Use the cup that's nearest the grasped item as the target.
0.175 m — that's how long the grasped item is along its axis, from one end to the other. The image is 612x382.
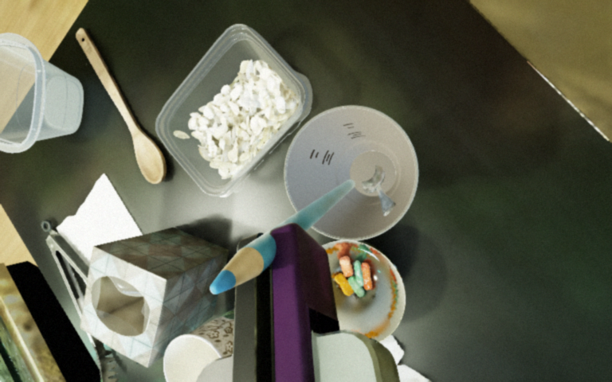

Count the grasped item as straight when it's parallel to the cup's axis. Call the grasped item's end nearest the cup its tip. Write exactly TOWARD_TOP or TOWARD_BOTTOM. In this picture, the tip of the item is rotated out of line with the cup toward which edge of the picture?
TOWARD_TOP
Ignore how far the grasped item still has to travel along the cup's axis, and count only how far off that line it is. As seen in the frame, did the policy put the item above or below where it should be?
Below
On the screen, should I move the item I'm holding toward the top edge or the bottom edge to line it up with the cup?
top
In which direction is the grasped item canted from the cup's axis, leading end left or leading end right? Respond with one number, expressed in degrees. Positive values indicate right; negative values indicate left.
-2
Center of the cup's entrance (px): (346, 174)
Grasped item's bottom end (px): (350, 184)
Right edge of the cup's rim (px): (415, 174)
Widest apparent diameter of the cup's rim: 130 px
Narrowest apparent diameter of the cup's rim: 128 px
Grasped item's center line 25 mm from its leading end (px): (345, 188)
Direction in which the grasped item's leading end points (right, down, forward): [0.27, -0.13, 0.95]
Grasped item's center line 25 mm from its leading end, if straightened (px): (343, 185)
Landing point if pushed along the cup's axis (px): (351, 183)
